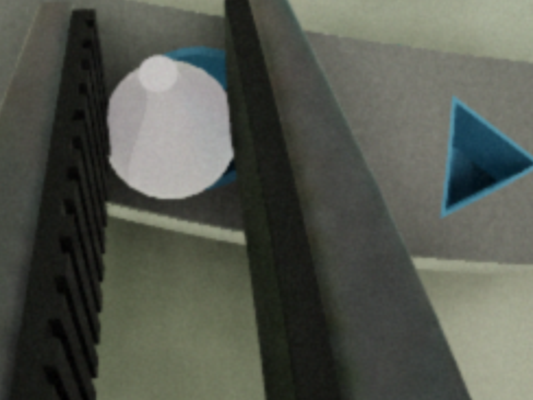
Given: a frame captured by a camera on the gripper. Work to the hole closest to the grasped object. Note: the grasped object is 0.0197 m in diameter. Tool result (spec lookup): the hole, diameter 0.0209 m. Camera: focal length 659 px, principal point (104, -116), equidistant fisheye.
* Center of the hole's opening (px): (196, 116)
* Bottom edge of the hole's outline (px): (199, 181)
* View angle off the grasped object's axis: 17.4°
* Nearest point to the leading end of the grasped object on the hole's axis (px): (196, 112)
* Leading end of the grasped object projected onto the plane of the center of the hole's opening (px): (172, 141)
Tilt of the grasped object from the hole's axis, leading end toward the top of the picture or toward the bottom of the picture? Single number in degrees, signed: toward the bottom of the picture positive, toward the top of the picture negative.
4.3
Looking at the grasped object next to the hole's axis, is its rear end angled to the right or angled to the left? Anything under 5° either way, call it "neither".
neither
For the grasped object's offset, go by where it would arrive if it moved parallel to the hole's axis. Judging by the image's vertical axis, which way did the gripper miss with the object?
Down
